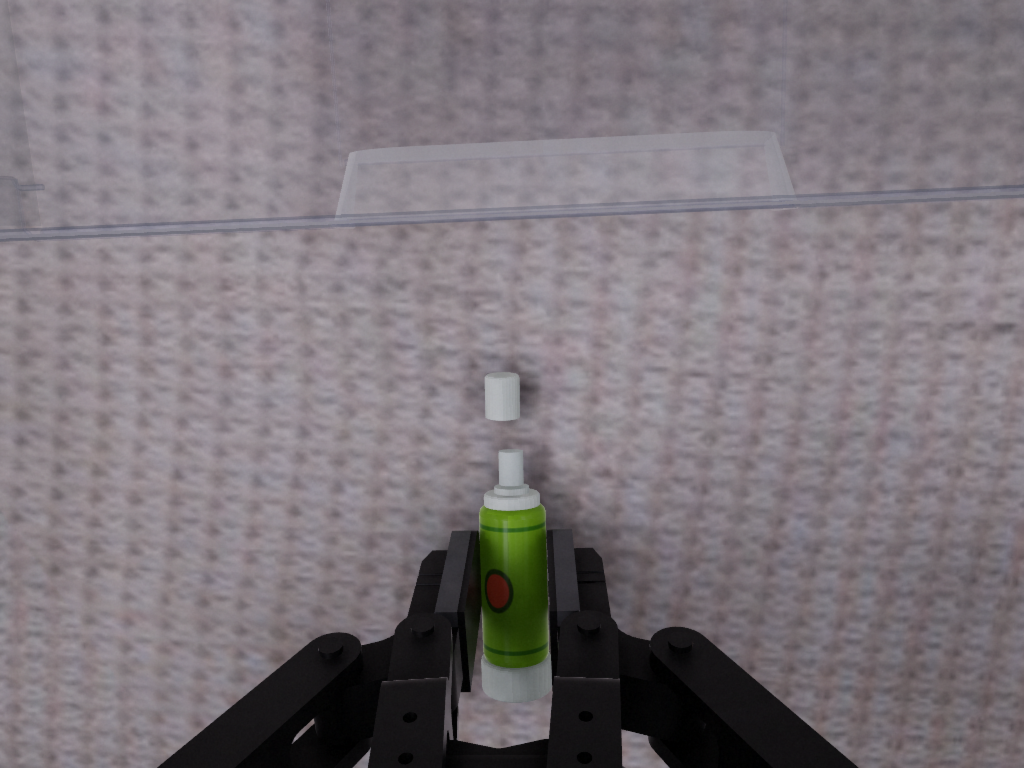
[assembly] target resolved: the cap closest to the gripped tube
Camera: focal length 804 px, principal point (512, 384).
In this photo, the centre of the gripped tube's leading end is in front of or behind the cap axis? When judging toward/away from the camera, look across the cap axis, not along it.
in front
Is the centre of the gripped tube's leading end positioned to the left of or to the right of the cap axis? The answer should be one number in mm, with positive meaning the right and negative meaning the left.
1.9
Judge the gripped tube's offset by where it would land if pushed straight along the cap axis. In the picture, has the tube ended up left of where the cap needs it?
No
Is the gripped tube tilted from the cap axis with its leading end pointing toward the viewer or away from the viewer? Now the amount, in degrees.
7° away
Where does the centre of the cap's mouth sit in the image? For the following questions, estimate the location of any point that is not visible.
(502, 416)
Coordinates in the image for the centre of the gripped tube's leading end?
(510, 450)
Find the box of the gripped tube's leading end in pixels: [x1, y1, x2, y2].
[498, 448, 522, 452]
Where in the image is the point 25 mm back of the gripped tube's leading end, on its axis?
(513, 544)
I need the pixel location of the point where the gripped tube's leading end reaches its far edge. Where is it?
(510, 448)
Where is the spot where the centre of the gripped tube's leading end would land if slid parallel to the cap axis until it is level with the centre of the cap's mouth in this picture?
(510, 420)
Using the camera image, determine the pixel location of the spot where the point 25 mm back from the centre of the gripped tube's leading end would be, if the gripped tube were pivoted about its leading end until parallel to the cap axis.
(512, 540)
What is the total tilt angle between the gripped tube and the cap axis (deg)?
7
